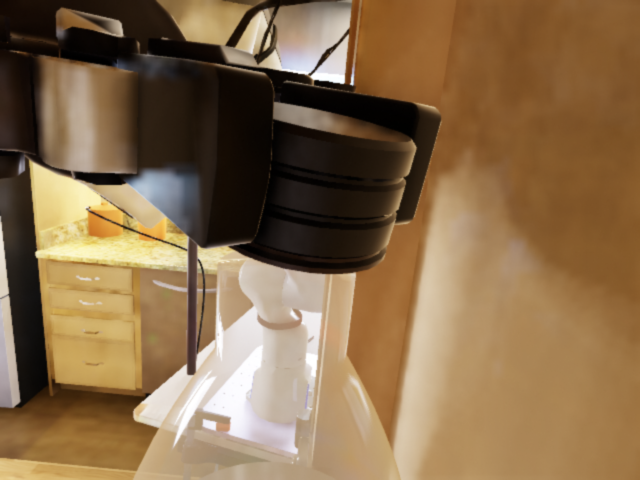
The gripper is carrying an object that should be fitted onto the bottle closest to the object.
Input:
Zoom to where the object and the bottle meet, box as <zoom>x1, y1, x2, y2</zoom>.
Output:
<zoom>60, 50, 420, 410</zoom>
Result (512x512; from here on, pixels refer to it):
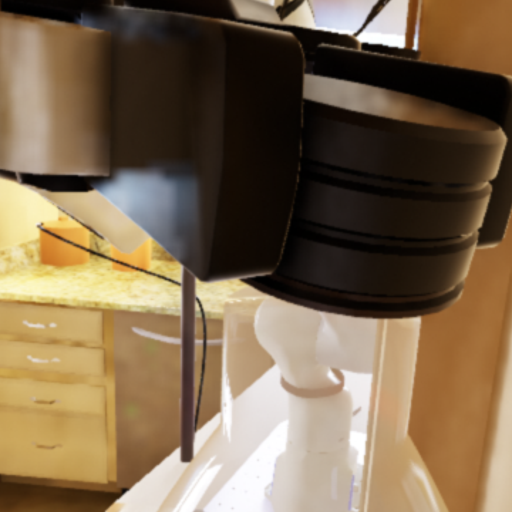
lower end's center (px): [340, 258]
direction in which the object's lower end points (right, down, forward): [-0.20, 0.90, 0.38]
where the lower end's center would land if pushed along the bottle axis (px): [335, 317]
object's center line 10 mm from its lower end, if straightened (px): [347, 174]
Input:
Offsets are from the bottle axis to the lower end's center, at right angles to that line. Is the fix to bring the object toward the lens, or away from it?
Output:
Away from the lens, 3.9 mm.
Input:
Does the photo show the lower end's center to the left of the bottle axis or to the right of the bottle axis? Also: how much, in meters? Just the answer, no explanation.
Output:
right, 0.0016 m
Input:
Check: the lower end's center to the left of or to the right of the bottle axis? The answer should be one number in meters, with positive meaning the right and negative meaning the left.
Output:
+0.0016
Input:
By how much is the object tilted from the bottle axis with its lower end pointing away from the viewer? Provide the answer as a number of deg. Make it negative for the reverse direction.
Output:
+8
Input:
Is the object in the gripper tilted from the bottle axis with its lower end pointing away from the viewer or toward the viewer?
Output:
away
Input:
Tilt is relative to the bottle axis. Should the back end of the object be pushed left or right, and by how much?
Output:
Left, 6°
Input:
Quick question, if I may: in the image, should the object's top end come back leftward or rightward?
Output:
It should come back 6° leftward.
